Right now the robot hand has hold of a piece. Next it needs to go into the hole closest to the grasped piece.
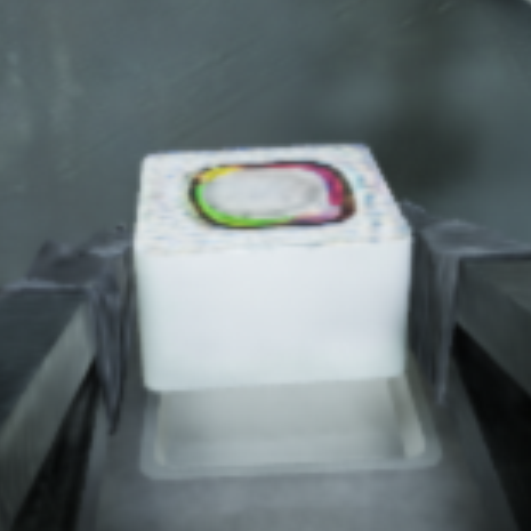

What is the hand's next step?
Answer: Roll the piece 2° clockwise, as seen from its tail end. Shift the piece 2.6 mm right and 1.6 mm toward the camera. Then guide it straight in.
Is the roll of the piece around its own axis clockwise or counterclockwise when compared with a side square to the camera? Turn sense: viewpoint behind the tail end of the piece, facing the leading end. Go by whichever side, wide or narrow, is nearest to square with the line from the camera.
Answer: Counterclockwise
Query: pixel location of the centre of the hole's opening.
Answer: (283,378)
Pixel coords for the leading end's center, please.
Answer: (265,316)
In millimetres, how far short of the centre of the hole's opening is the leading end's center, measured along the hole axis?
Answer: 10.7 mm
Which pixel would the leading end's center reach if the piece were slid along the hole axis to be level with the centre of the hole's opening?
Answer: (266,372)
